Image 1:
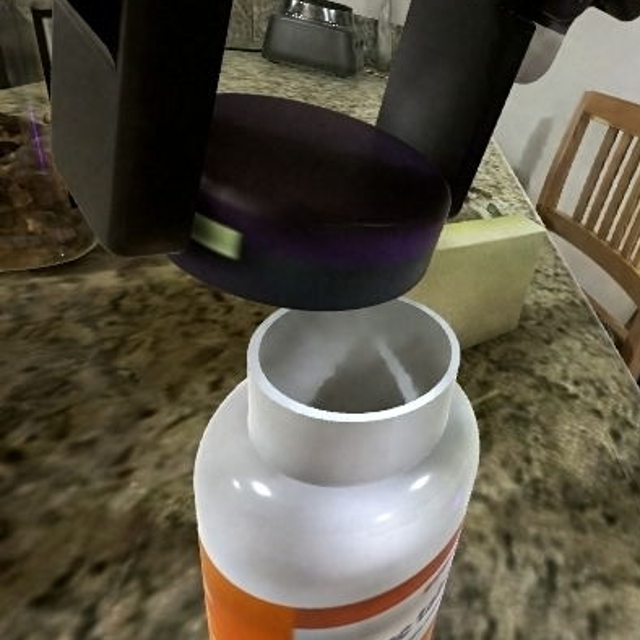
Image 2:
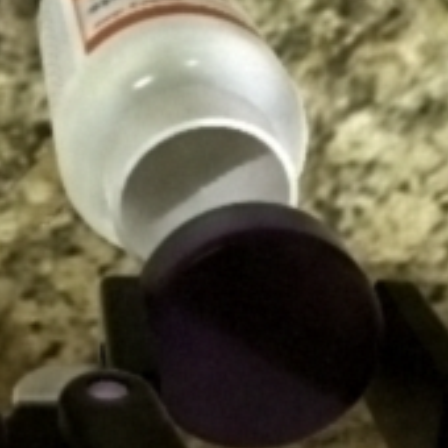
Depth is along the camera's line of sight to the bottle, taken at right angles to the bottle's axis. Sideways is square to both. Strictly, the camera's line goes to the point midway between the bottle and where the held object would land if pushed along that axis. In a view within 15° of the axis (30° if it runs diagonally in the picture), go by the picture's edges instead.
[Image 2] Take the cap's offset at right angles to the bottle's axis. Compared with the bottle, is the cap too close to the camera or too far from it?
Too far

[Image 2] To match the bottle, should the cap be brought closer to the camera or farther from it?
Closer

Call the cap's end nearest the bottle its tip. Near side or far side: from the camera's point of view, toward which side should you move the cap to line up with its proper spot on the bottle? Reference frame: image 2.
Near side

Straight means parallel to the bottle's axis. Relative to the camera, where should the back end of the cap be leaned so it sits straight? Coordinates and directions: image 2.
Away from the camera

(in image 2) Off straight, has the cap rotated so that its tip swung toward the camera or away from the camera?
Away from the camera

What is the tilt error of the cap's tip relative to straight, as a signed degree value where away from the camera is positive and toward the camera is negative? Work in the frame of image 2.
+10°
